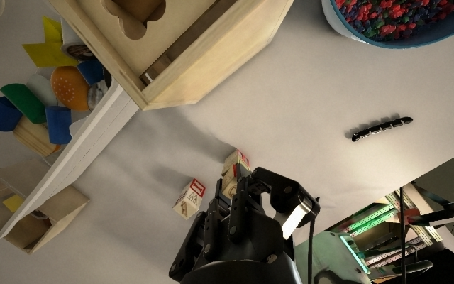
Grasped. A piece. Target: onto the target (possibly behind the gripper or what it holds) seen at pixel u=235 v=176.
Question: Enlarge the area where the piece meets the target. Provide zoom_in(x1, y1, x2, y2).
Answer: zoom_in(180, 120, 280, 220)
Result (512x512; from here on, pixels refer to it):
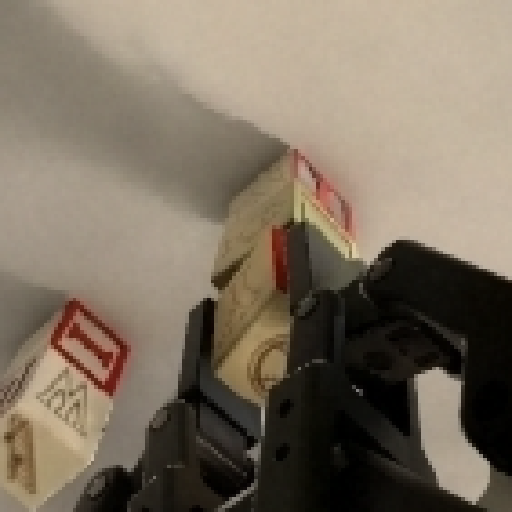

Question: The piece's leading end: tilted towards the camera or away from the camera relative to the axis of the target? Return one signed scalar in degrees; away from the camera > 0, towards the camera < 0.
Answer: -3

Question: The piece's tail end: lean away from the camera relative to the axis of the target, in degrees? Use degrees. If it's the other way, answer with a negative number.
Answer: 3

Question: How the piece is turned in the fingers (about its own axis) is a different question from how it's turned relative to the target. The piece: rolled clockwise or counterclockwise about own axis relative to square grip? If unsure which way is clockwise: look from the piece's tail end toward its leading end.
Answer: Counterclockwise

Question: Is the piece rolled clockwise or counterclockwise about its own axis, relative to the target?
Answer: Counterclockwise

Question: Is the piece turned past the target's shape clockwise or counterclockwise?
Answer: counterclockwise

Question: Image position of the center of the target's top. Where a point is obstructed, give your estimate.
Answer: [285, 287]

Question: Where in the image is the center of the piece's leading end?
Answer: [286, 291]

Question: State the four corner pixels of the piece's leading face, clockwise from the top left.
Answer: [271, 223], [363, 276], [300, 354], [210, 305]

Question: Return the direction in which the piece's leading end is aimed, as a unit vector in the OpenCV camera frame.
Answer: [0.01, -0.34, 0.94]

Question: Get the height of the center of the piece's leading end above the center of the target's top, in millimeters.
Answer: 2.3

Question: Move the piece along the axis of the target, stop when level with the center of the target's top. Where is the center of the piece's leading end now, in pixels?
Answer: [286, 286]
